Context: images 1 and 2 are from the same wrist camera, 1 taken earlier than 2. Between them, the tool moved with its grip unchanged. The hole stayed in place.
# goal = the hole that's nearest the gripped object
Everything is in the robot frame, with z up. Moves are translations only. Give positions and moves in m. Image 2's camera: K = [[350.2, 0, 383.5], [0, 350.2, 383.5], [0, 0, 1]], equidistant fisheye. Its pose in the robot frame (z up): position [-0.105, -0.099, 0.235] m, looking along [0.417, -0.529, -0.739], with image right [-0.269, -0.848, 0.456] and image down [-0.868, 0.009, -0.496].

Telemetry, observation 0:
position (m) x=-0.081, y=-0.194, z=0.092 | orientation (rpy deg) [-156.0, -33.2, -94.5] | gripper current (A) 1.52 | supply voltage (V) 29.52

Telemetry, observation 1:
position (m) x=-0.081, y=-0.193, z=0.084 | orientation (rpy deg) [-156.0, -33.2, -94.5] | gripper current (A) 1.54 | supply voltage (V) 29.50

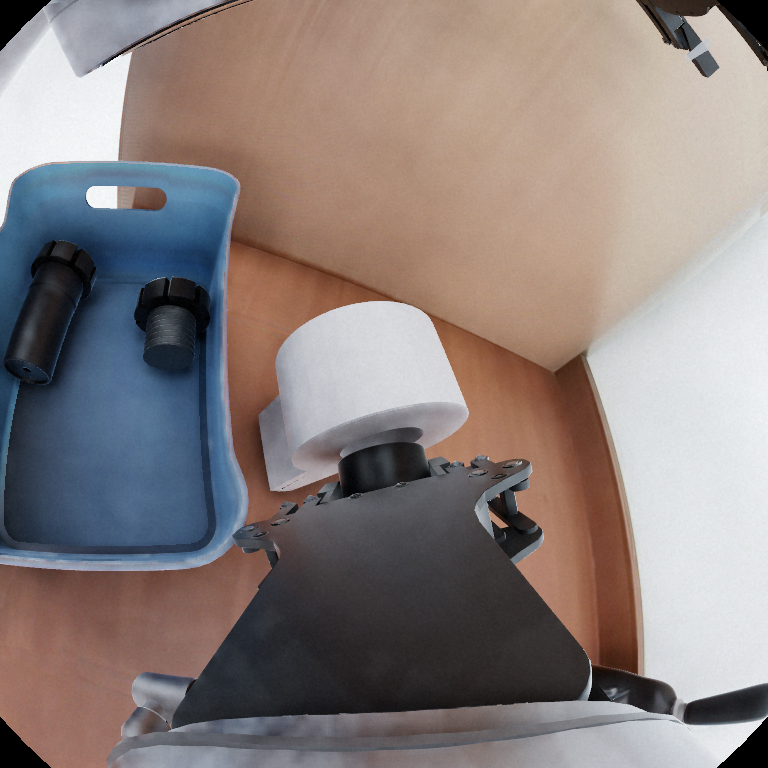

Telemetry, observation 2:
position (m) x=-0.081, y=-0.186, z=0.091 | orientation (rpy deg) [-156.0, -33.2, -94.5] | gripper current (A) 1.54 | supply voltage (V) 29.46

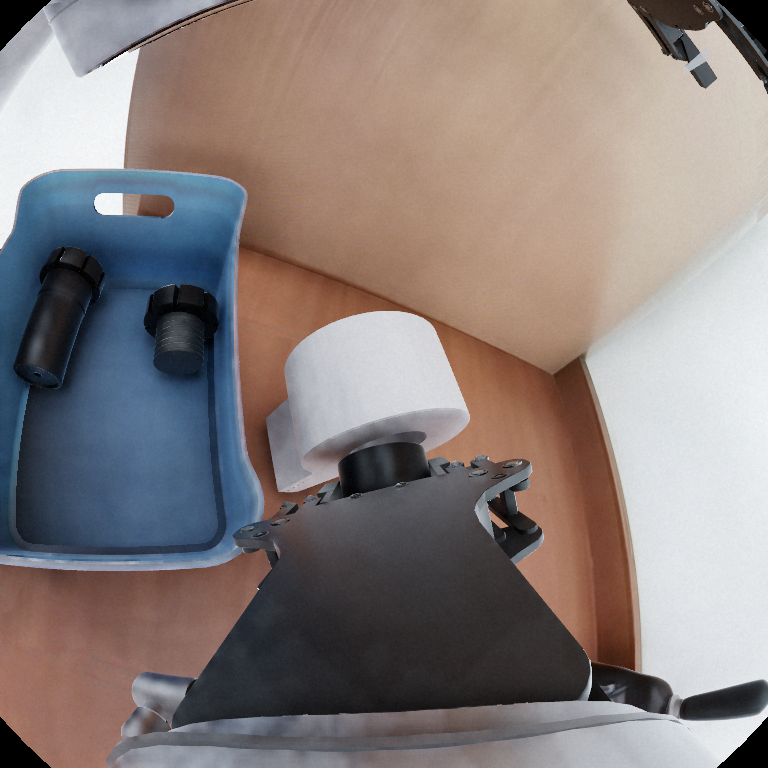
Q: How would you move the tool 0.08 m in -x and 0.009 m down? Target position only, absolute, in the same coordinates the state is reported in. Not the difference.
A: x=-0.161, y=-0.186, z=0.082
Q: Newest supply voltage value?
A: 29.46 V
